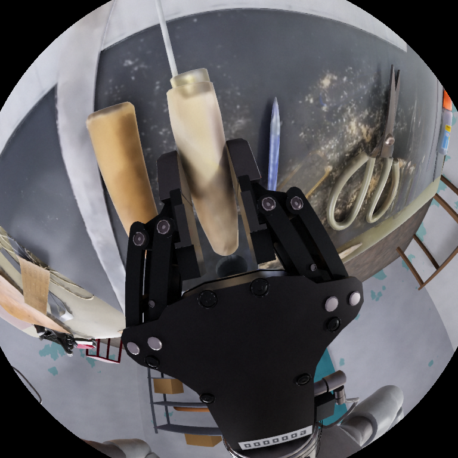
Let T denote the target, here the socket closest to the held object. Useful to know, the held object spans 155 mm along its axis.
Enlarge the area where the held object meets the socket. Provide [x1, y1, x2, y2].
[150, 100, 340, 290]
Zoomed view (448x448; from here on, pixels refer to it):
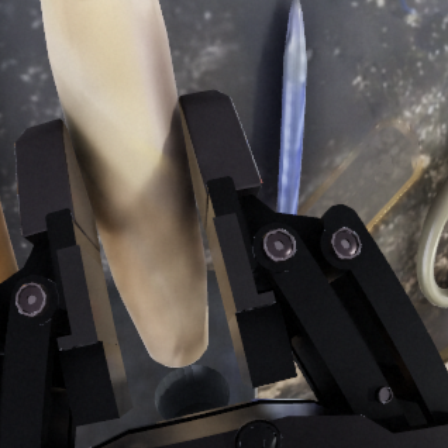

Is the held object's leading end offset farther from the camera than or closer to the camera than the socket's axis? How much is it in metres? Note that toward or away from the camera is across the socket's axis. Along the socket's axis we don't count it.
0.0022 m farther

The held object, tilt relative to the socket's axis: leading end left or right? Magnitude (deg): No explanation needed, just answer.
0°
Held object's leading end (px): [179, 349]
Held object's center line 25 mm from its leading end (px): [160, 277]
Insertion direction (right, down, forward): [0.15, 0.70, 0.70]
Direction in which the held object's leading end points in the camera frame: [0.16, 0.71, 0.69]

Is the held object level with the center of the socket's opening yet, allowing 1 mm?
No
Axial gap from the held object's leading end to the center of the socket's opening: 0.0190 m
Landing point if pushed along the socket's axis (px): [189, 389]
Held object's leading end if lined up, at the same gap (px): [181, 355]
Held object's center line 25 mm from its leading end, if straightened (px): [161, 278]
